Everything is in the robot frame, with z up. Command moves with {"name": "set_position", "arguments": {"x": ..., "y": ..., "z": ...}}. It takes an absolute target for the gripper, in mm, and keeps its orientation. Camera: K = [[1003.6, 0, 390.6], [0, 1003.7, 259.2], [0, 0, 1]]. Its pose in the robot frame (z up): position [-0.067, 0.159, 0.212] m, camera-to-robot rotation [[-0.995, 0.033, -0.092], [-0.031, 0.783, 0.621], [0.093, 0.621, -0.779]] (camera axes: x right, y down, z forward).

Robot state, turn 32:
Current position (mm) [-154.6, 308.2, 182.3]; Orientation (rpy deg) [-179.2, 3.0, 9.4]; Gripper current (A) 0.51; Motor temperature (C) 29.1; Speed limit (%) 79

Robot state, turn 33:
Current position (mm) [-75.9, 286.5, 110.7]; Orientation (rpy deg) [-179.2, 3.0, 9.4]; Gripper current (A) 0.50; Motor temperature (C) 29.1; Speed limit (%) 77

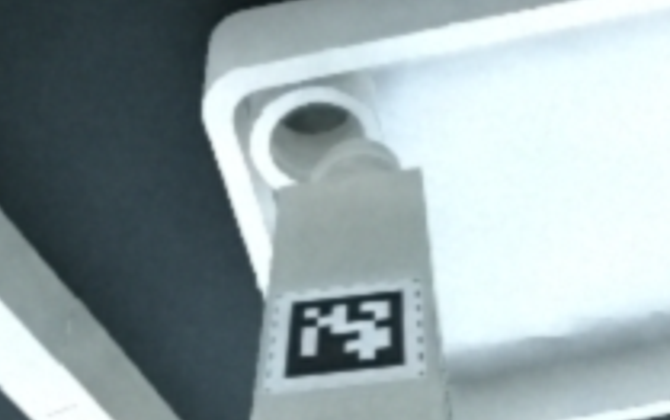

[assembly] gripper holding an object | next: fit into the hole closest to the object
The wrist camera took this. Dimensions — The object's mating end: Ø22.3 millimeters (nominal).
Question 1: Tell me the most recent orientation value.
[-179.2, 3.0, 9.4]
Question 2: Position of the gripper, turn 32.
[-154.6, 308.2, 182.3]
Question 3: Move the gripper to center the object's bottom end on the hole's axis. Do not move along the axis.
{"name": "set_position", "arguments": {"x": -66.5, "y": 286.5, "z": 110.7}}
